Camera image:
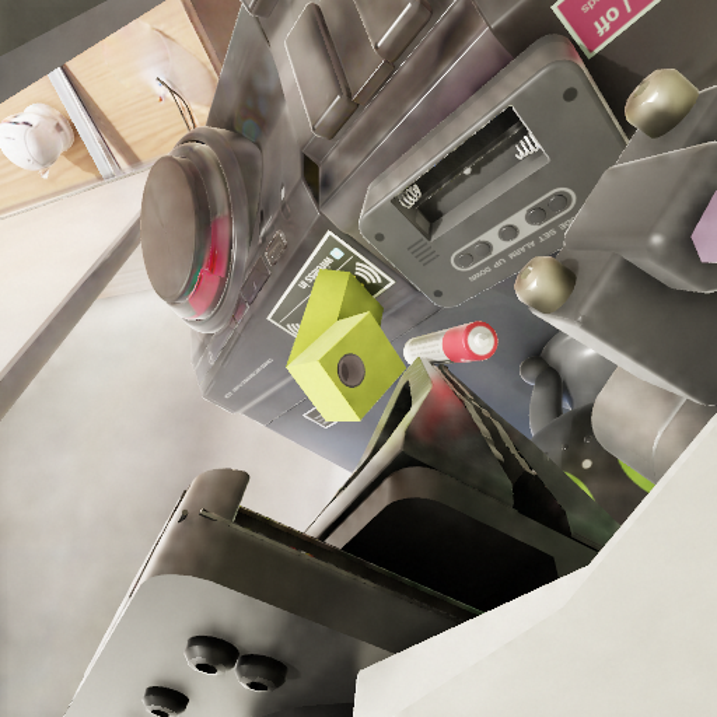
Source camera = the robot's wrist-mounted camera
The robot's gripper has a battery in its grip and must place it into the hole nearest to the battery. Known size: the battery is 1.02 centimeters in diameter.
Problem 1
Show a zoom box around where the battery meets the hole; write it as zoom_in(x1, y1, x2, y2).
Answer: zoom_in(270, 190, 560, 480)
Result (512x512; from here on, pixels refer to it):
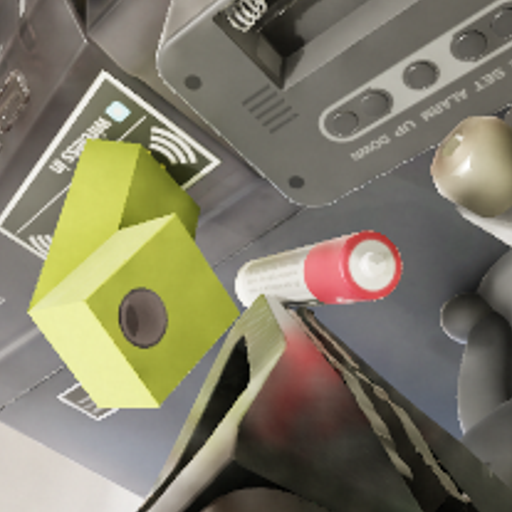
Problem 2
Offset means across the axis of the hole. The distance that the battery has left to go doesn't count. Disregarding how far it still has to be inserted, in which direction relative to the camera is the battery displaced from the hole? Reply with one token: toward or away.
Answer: away
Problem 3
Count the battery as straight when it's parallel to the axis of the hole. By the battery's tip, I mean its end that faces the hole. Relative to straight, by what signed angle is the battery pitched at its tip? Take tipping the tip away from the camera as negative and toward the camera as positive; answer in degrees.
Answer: -22°
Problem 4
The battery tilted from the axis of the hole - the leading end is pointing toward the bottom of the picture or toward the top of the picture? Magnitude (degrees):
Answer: 0°
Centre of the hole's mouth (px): [143, 317]
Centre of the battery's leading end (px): [259, 285]
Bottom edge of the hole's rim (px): [147, 344]
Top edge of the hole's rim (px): [139, 291]
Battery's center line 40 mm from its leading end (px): [361, 267]
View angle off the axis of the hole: 36°
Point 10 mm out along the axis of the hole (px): [171, 313]
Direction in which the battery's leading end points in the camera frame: [-0.26, 0.06, 0.96]
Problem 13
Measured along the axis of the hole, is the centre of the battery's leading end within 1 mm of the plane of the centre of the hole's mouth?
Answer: No
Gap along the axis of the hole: 27.5 mm
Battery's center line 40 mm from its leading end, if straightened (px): [434, 255]
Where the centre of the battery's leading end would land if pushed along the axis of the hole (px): [173, 300]
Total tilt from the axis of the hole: 22°
